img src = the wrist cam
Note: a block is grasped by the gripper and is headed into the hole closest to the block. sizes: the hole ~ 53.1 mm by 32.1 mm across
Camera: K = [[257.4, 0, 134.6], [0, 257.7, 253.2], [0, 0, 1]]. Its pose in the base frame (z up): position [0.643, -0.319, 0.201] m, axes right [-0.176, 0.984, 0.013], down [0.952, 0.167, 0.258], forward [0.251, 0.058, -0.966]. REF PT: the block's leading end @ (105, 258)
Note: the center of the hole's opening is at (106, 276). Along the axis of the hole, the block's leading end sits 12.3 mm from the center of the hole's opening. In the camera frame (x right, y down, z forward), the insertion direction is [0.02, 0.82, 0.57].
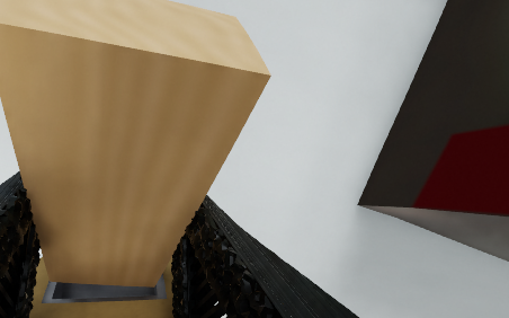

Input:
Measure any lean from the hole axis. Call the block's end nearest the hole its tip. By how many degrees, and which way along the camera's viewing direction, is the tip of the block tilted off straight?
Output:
25° away from the camera
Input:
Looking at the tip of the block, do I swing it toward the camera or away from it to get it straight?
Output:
Toward
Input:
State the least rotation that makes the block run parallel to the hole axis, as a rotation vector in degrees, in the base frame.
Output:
[8, -22, 10]
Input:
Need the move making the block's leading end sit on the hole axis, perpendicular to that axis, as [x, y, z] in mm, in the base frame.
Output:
[0.1, -0.2, 0.1]
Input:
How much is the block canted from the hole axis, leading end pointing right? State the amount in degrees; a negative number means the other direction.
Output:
-7
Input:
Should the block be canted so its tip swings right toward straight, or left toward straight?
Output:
Right
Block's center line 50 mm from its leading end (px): (114, 188)
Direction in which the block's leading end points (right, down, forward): [-0.16, 0.52, 0.84]
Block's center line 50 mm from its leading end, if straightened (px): (94, 159)
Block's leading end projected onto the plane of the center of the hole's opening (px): (107, 276)
